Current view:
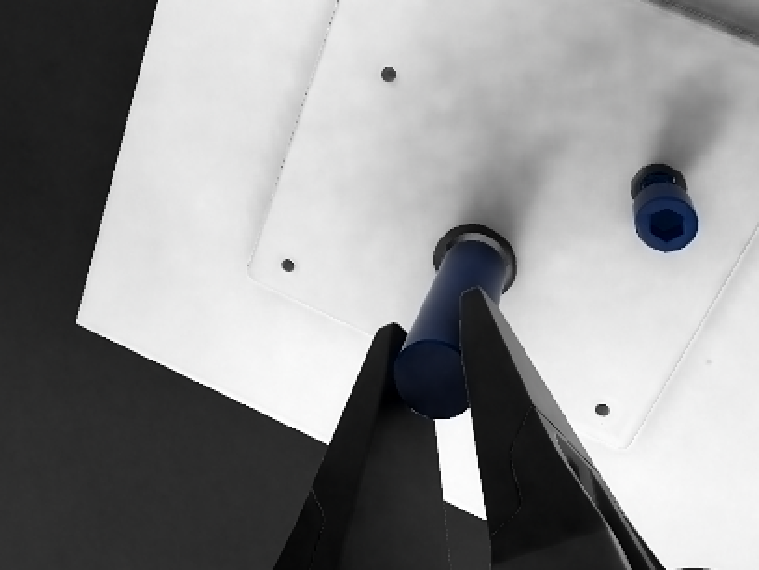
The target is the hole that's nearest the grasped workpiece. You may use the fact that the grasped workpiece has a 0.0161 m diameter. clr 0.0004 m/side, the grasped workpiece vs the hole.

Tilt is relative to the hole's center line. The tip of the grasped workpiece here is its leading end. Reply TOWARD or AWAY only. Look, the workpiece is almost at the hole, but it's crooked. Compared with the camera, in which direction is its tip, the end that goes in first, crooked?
AWAY

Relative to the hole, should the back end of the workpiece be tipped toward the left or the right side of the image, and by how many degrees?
Toward the right side, 2 degrees

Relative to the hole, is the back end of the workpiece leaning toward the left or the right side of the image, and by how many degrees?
Toward the left side, 2 degrees

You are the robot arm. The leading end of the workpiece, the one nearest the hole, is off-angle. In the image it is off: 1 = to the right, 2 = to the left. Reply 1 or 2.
1
